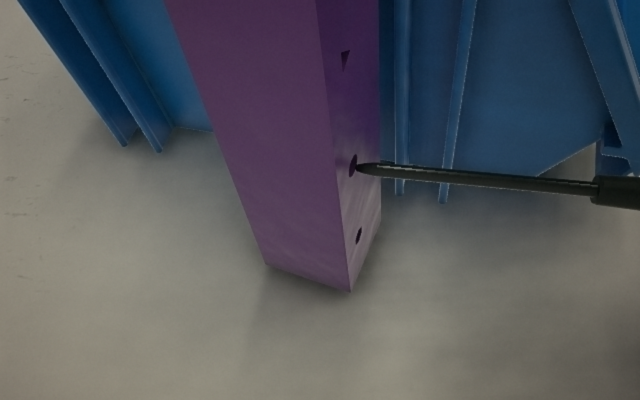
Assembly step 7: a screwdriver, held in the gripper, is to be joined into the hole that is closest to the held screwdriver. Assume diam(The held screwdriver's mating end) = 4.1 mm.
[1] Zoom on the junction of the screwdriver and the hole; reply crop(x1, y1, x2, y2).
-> crop(320, 130, 430, 240)
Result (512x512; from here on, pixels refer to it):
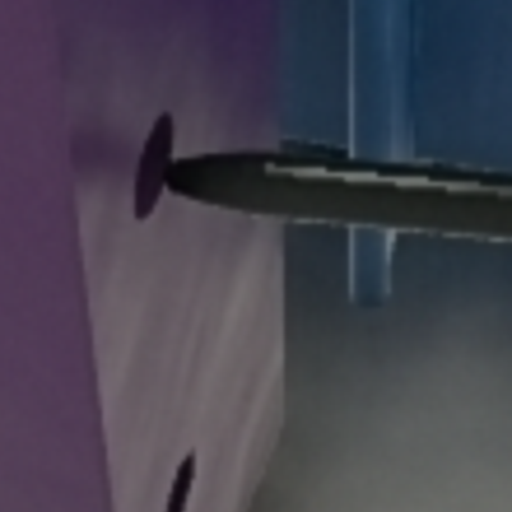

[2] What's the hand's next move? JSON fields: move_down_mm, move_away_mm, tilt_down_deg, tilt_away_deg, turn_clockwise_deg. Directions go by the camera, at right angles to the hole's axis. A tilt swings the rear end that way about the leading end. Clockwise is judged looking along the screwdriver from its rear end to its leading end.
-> {"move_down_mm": -0.4, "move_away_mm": -0.1, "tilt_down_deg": 9, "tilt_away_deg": -8, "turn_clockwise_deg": 0}
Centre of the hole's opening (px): [154, 166]
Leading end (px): [163, 175]
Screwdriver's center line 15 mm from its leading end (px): [406, 197]
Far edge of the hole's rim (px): [168, 170]
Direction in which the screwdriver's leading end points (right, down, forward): [-0.98, -0.10, 0.18]
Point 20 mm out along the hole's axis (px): [467, 245]
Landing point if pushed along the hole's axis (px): [153, 172]
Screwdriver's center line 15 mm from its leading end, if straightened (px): [396, 234]
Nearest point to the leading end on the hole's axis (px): [165, 169]
